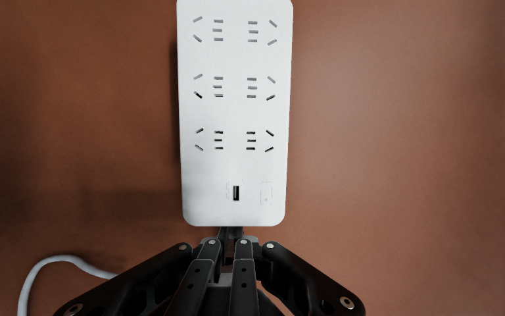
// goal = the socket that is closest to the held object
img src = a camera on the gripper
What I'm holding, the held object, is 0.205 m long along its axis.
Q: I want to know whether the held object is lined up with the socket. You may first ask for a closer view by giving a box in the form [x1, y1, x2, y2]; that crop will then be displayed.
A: [190, 180, 290, 280]
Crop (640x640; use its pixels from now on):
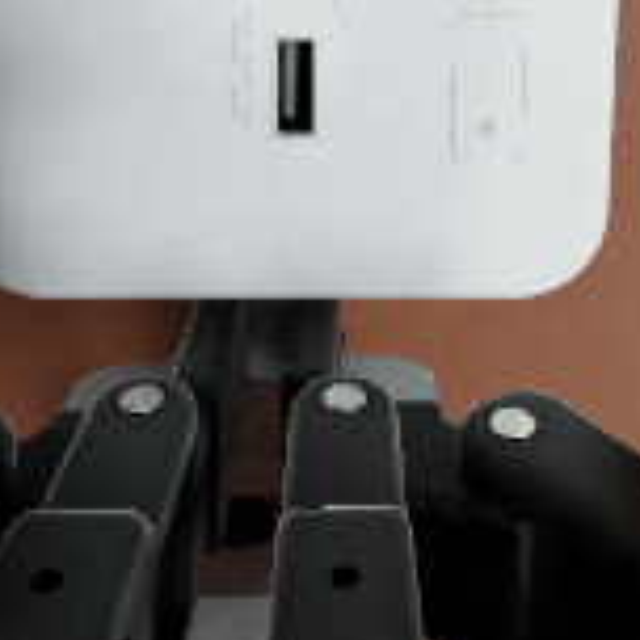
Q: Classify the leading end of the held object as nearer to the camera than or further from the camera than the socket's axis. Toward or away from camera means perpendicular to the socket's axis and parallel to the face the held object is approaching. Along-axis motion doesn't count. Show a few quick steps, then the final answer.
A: Leading end at [273, 363], socket at [239, 520]
Gap along the axis ≈ 21.3 mm
Pushed straight in, it lands at [270, 495]
Its miss has a component of 22.9 px further from the camera
Scale that way ≈ 5.06 px/mm
Offset = 22.9 / 5.06 = 4.5 mm
Answer: Further
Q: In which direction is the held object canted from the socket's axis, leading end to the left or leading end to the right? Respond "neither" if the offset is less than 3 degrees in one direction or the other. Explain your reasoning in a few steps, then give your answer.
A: Leading end at [273, 363]
50 mm back along its center line: [274, 39]
If it were straight, that would be at [280, 38]
The difference has a component of 5.9 px to the left
At about 6.96 px/mm, that's 5.9 / 6.96 = 0.8 mm
Its back end leans asin(0.8 / 50) = 1° that way, so its leading end points to the right
Answer: neither
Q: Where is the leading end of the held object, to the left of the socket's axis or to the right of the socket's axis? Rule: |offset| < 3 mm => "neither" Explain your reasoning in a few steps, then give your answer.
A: Leading end at [273, 363], socket at [239, 520]
Gap along the axis ≈ 21.3 mm
Pushed straight in, it lands at [270, 495]
Its miss has a component of 30.1 px to the right
Scale that way ≈ 6.76 px/mm
Offset = 30.1 / 6.76 = 4.5 mm
Answer: Right
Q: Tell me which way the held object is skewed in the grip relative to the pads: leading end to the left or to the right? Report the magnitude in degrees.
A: 0 degrees
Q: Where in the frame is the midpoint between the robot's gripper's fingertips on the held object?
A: [277, 310]
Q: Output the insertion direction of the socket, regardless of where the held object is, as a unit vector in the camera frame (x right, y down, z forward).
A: [-0.03, 0.99, 0.10]
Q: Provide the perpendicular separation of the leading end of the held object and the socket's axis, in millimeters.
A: 6.4
